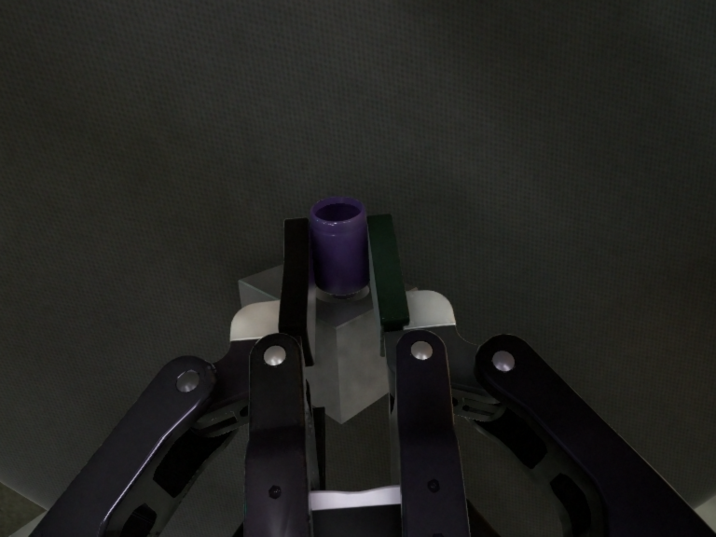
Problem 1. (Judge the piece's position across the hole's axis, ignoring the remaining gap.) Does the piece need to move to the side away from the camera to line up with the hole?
Yes
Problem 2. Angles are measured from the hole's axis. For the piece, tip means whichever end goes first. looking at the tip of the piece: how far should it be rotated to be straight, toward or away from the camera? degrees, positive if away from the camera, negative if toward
-13.8°
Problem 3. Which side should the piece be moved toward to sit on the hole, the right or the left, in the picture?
left
